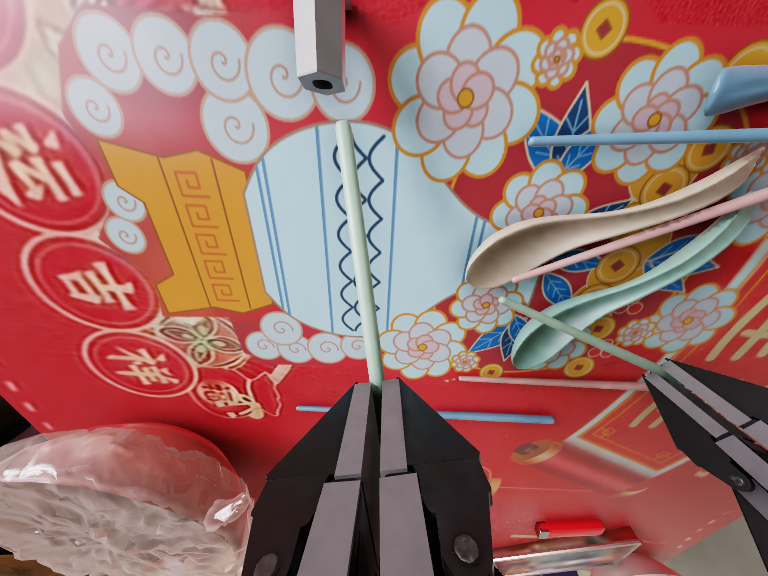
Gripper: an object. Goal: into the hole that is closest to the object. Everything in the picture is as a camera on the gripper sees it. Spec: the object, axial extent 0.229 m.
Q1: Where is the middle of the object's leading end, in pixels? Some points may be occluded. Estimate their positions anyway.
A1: [342, 122]
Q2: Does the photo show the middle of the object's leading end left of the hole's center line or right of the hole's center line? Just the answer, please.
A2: Right
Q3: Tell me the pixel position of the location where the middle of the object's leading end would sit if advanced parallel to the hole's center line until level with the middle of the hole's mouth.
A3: [342, 86]
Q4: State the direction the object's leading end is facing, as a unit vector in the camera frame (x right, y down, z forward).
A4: [-0.13, -0.99, 0.02]
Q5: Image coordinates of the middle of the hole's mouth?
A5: [322, 84]
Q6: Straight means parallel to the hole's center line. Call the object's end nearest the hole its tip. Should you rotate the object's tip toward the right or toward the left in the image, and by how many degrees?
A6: Toward the right, 6°
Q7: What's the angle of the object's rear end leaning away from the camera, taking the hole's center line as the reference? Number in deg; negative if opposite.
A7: -20
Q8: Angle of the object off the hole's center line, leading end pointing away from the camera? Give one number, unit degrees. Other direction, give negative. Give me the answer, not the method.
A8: 20
